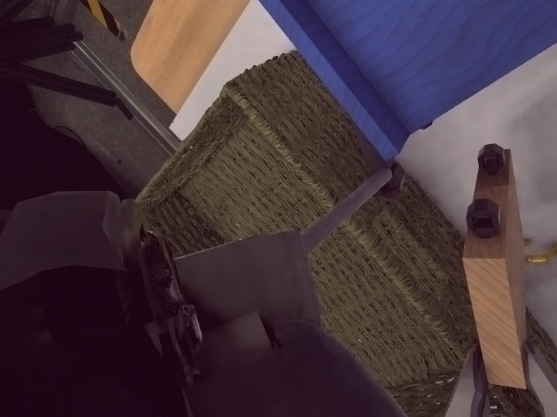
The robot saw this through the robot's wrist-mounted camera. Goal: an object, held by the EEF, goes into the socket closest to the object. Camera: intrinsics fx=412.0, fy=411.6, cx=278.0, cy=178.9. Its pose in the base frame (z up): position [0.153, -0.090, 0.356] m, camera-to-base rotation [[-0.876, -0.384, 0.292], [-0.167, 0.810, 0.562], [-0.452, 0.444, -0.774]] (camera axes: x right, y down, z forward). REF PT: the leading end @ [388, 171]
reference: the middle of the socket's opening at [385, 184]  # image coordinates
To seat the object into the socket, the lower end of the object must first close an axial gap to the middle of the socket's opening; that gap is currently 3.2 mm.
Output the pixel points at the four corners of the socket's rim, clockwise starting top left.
[374, 182], [386, 175], [396, 187], [383, 194]
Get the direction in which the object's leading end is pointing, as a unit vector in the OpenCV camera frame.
[0.55, -0.31, 0.78]
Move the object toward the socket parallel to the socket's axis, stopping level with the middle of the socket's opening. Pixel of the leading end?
[390, 168]
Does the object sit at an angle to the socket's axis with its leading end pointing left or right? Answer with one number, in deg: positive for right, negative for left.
8
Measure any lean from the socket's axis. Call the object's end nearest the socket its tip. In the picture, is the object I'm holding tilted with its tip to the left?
No
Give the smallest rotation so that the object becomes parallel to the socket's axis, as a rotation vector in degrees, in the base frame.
[-6, -8, 0]
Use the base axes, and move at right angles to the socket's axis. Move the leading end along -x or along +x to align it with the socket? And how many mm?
-x, 1 mm
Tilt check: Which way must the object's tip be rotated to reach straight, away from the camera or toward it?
The tip must be rotated 5° toward the camera.
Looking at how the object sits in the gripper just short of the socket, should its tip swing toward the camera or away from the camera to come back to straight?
Its tip should swing 5° toward the camera.
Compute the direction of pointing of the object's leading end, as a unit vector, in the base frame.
[-0.13, 0.10, -0.99]
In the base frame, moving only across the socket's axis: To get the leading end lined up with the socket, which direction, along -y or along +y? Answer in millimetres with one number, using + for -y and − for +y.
-9
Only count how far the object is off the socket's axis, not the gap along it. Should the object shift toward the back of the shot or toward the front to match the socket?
Toward the back
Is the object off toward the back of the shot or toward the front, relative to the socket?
Toward the front
